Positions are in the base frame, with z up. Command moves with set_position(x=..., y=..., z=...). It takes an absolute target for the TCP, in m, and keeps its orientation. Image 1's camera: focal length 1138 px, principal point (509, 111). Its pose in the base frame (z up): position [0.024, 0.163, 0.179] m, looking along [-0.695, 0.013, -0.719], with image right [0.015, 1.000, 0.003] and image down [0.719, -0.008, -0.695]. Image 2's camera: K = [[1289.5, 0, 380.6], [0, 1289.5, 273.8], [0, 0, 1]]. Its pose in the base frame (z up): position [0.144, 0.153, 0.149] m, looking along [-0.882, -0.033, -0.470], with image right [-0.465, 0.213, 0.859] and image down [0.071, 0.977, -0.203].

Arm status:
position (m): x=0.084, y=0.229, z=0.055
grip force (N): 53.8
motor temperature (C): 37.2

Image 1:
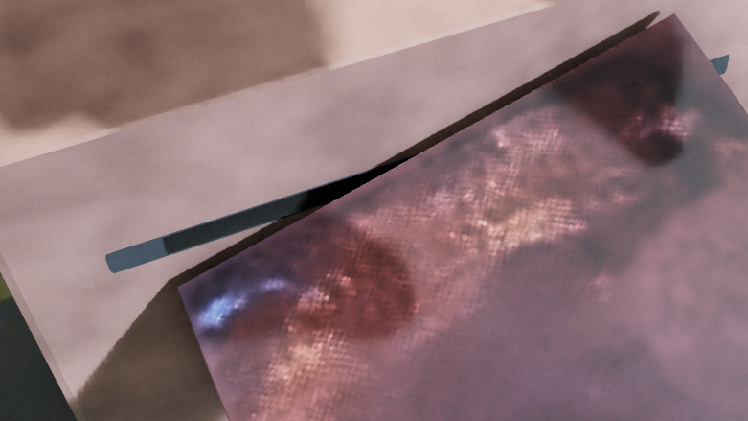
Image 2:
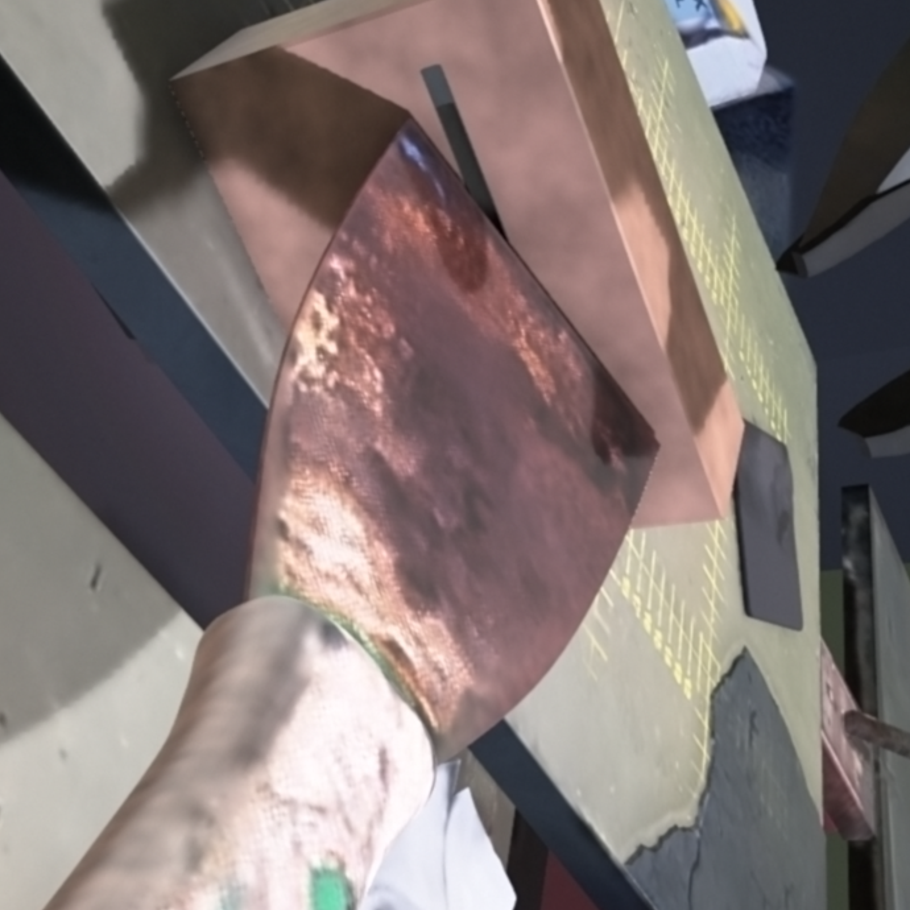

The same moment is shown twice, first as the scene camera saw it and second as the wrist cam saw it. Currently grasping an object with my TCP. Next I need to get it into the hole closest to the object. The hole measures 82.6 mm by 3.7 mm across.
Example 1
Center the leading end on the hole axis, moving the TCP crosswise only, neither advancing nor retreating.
set_position(x=0.083, y=0.232, z=0.050)
